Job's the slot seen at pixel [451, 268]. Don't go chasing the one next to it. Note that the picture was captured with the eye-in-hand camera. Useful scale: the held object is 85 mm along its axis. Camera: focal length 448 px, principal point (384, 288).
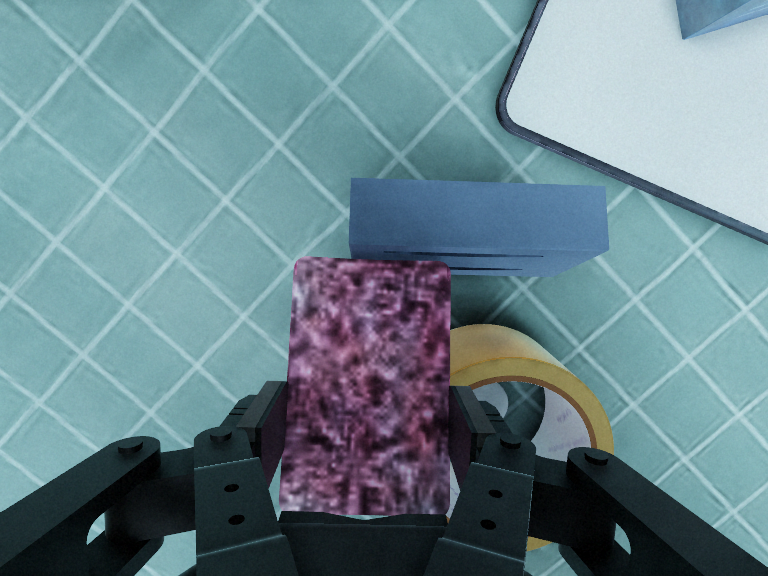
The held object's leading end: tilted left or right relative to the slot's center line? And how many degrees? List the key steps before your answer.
Leading end at (372, 259)
50 mm back along its center line: (368, 403)
If it were straight, that would be at (369, 403)
The difference has a component of 1.0 px left
At about 2.94 px/mm, that's 1.0 / 2.94 = 0.3 mm
Its rear end leans asin(0.3 / 50) = 0° that way
Answer: 0°
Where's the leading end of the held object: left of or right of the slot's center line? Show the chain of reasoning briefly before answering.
Leading end at (372, 259), slot at (451, 268)
Gap along the axis ≈ 1.8 mm
Pushed straight in, it lands at (373, 254)
Its miss has a component of 78.3 px left
Scale that way ≈ 2.63 px/mm
Offset = 78.3 / 2.63 = 29.8 mm
Answer: Left
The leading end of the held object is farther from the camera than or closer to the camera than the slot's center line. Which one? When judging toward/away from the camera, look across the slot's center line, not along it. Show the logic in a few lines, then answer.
Leading end at (372, 259), slot at (451, 268)
Gap along the axis ≈ 1.8 mm
Pushed straight in, it lands at (373, 254)
Its miss has a component of 13.5 px closer to the camera
Scale that way ≈ 0.59 px/mm
Offset = 13.5 / 0.59 = 22.9 mm
Answer: Closer
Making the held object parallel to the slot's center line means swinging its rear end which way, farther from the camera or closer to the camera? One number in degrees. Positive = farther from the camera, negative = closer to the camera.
0
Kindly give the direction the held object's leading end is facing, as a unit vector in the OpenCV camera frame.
[0.03, -0.98, 0.17]
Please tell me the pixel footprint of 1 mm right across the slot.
2.5
